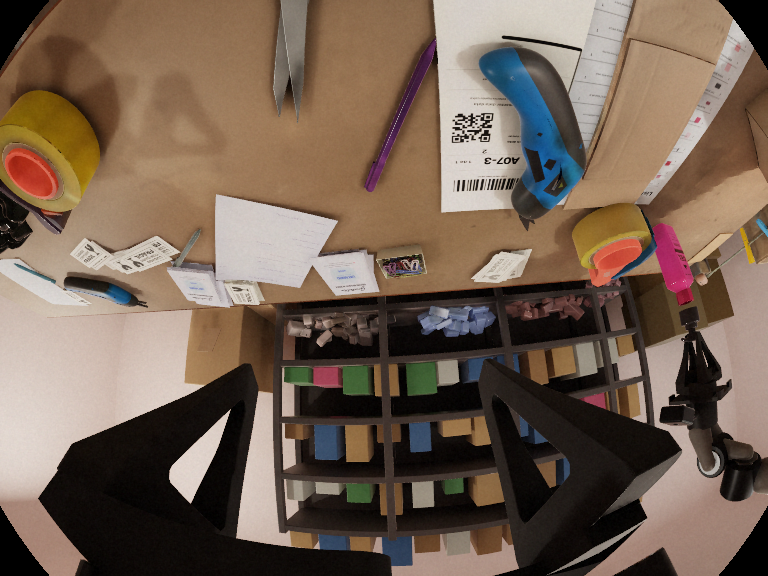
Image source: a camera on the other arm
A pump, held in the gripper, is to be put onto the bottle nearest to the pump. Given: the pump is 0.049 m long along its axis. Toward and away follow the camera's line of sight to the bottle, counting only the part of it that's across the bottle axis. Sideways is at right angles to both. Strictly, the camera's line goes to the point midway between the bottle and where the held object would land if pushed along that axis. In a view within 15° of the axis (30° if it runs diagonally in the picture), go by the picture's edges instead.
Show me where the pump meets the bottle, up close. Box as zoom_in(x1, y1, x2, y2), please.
zoom_in(650, 250, 750, 350)
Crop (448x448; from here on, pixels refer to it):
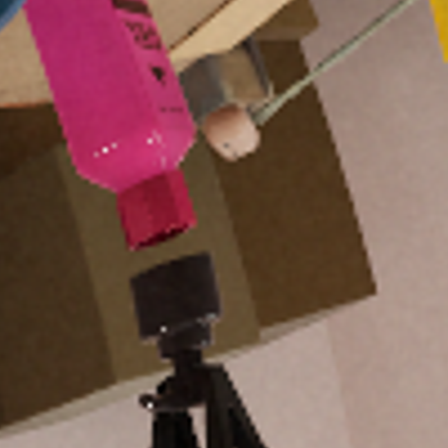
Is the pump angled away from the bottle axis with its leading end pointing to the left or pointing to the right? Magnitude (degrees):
Right, 4°
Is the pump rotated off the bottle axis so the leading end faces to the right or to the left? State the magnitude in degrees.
Right, 4°
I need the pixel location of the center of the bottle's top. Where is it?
[162, 236]
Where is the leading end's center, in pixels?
[170, 268]
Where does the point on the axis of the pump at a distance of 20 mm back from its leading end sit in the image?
[181, 323]
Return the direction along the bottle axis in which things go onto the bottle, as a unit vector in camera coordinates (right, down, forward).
[-0.04, -0.93, 0.38]
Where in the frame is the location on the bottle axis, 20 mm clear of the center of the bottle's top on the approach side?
[177, 291]
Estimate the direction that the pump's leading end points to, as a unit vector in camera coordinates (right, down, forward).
[0.01, -0.94, 0.34]
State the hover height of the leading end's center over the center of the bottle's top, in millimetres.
11.3 mm
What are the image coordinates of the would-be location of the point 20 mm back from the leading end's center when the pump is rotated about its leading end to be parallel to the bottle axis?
[184, 323]
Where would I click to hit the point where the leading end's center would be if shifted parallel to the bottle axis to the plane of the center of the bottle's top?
[162, 237]
